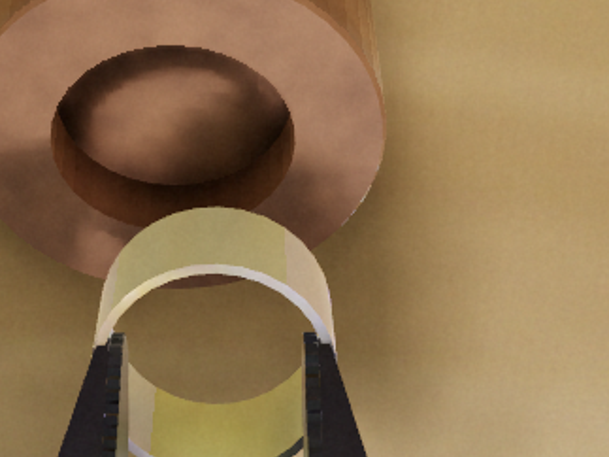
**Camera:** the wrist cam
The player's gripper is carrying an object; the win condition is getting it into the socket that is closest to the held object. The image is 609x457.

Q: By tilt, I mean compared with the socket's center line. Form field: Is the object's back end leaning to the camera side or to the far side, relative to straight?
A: The back end leans 19° to the camera side.
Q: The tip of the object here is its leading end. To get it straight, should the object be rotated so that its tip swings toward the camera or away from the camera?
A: Toward the camera
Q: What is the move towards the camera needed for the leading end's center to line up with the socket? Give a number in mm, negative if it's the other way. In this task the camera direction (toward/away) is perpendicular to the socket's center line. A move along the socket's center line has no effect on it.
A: 4
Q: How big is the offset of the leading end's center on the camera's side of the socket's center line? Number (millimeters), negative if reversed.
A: -4
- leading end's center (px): (215, 312)
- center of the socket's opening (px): (172, 142)
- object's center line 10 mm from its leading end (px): (214, 370)
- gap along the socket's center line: 17 mm
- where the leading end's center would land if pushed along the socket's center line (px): (215, 177)
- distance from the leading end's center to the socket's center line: 6 mm
